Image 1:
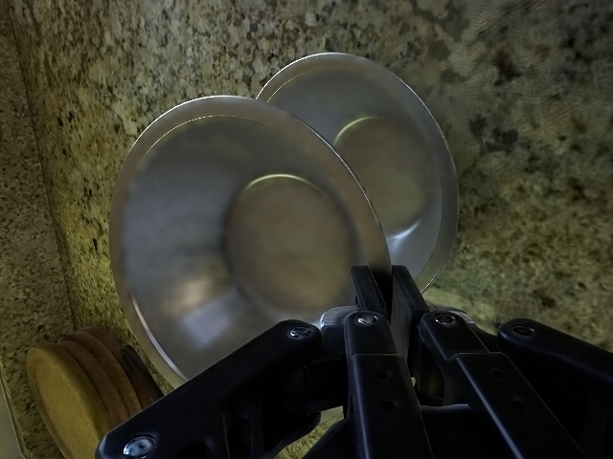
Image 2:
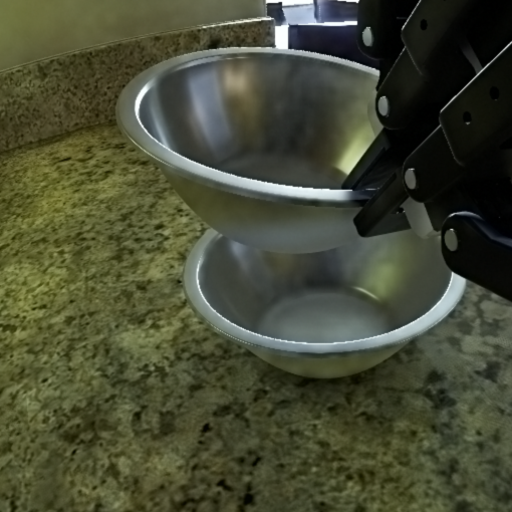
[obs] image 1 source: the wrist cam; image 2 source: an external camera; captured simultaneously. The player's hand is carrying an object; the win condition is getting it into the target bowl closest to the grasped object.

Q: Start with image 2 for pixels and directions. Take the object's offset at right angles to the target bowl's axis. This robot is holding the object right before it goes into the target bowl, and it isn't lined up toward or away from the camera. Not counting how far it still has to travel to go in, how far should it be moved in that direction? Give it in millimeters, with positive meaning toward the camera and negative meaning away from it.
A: -7.1 mm
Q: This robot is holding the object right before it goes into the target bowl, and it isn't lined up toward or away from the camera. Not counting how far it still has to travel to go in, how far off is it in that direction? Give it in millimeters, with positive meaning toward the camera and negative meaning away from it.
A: +7.1 mm
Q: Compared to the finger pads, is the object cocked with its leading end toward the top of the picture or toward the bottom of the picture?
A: down
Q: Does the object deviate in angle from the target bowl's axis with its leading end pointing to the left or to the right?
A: left
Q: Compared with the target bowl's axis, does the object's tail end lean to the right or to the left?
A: right
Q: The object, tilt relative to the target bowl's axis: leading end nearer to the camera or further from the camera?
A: further
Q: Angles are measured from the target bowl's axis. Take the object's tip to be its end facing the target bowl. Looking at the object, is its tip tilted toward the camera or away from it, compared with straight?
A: away
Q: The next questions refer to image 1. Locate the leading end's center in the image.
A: [287, 247]
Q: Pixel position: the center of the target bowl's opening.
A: [329, 193]
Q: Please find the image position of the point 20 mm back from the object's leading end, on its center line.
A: [264, 257]
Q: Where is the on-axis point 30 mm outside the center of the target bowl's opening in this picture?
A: [292, 207]
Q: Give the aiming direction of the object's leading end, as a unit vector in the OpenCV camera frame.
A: [0.48, -0.19, 0.85]
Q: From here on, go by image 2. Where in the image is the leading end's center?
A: [282, 201]
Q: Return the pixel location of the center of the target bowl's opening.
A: [324, 255]
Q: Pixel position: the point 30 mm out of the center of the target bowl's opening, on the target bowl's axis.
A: [323, 201]
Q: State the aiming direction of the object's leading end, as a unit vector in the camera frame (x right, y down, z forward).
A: [-0.22, 0.68, 0.70]
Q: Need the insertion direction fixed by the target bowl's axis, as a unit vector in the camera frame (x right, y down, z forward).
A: [-0.02, 0.76, 0.65]
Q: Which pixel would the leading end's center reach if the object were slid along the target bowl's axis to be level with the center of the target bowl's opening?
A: [286, 265]
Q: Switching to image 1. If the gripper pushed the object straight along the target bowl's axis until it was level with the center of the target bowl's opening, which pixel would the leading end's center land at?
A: [329, 228]
